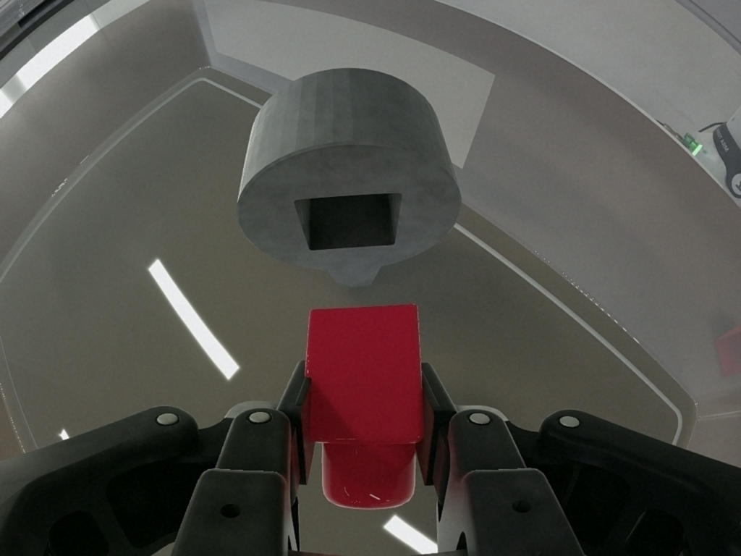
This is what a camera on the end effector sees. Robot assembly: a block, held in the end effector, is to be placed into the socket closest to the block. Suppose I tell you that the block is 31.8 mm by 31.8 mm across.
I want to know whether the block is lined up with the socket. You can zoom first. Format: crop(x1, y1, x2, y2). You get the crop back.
crop(200, 80, 650, 530)
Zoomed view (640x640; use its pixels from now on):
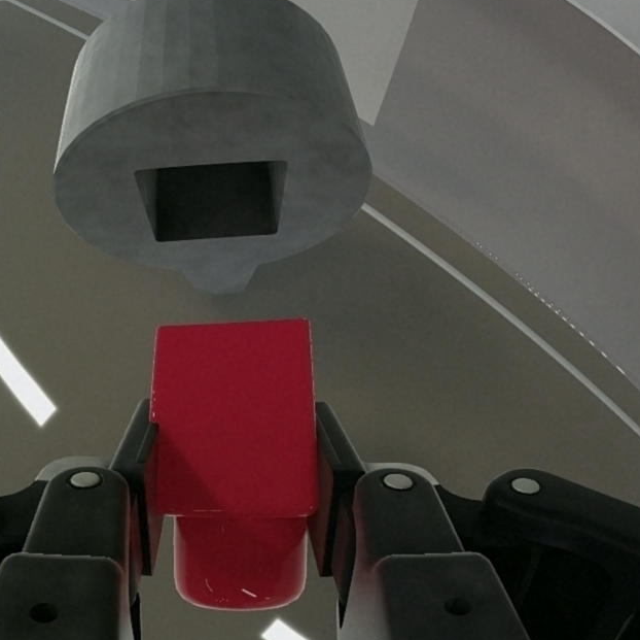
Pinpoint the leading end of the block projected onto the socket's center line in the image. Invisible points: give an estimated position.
(222, 341)
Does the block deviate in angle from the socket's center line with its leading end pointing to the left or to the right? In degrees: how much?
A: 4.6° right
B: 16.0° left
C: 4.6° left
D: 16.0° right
A
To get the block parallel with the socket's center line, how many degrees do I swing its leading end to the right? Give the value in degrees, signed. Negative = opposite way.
-4.6
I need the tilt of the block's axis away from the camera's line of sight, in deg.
68.8
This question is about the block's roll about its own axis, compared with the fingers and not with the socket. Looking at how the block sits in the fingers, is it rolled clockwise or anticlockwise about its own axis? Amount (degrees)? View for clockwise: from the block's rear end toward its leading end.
9.9° anticlockwise
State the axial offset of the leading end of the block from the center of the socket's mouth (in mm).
33.7
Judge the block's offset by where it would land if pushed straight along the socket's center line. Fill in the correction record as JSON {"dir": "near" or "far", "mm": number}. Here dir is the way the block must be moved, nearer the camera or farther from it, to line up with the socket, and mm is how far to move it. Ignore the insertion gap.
{"dir": "near", "mm": 9.2}
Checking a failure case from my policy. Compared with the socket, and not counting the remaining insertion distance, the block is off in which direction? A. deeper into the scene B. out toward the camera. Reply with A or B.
A
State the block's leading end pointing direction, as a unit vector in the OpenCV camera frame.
[0.00, -0.87, 0.50]
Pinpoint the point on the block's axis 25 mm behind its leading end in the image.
(240, 457)
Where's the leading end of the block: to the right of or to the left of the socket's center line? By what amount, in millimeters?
4.1 mm right
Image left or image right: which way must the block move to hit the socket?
Image left
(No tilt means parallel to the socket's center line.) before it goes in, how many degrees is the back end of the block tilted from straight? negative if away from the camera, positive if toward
+7.0°
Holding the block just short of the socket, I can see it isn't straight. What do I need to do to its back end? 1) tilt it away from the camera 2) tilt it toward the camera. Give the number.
1
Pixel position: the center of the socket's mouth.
(213, 205)
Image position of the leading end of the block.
(241, 350)
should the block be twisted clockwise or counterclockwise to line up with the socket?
clockwise
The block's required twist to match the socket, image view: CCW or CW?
CW
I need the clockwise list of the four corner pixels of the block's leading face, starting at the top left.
(155, 325), (309, 317), (310, 369), (190, 374)
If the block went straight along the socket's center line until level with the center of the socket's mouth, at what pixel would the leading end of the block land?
(231, 223)
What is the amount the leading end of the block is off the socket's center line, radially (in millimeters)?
10.1
